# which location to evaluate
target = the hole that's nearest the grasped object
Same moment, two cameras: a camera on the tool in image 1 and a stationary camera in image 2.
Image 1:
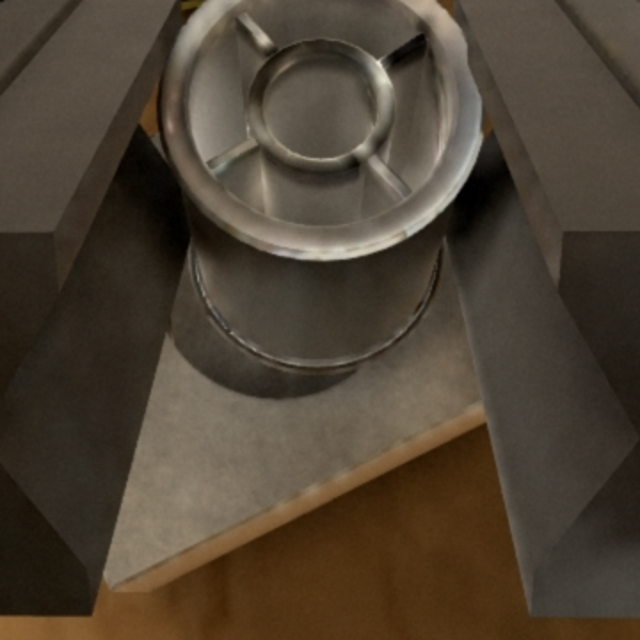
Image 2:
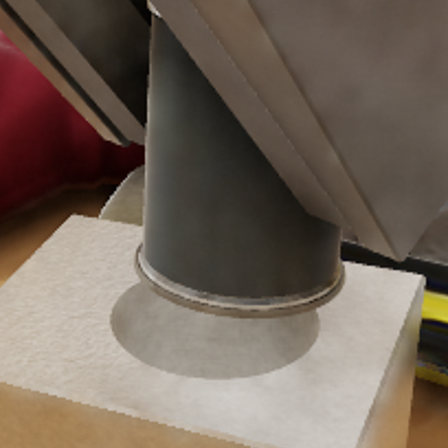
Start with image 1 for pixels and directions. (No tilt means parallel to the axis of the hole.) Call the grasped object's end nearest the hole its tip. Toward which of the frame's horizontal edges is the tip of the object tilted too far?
Toward the bottom edge
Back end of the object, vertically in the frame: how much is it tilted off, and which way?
4.5°, up
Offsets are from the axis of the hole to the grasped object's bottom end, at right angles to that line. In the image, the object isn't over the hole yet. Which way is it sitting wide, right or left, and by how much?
Right, 3.9 mm
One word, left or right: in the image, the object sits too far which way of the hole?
right
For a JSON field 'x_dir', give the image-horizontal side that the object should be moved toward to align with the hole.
left
